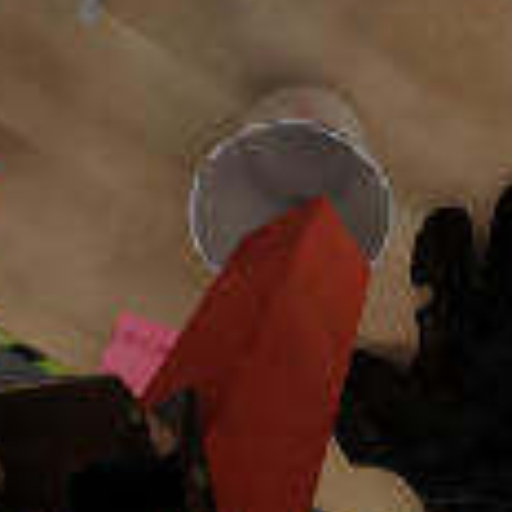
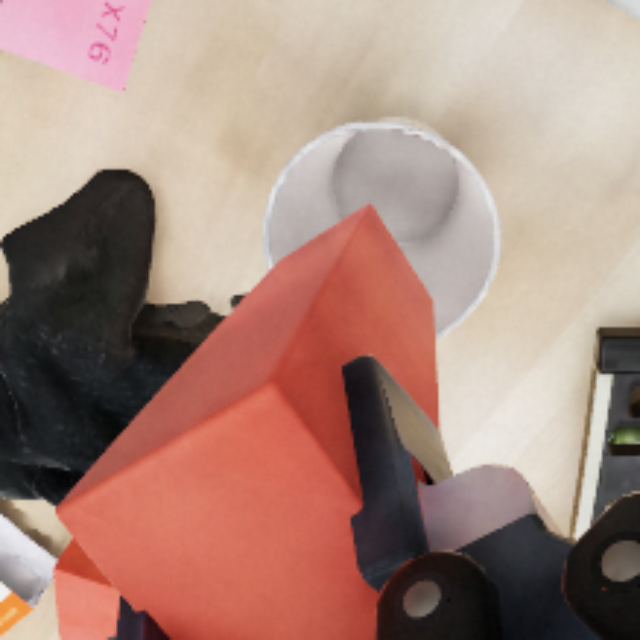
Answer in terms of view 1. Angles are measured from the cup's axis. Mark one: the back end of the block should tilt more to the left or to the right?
right
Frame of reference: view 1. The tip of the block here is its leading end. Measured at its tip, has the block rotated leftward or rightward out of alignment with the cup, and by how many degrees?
Rightward, 8°
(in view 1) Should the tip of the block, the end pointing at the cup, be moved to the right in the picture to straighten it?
No
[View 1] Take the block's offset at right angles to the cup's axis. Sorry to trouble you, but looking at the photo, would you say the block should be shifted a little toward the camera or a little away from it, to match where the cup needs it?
toward
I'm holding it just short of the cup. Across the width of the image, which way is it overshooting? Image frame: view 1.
To the right.
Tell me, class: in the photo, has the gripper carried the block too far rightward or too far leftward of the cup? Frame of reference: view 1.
It has carried it too far rightward.
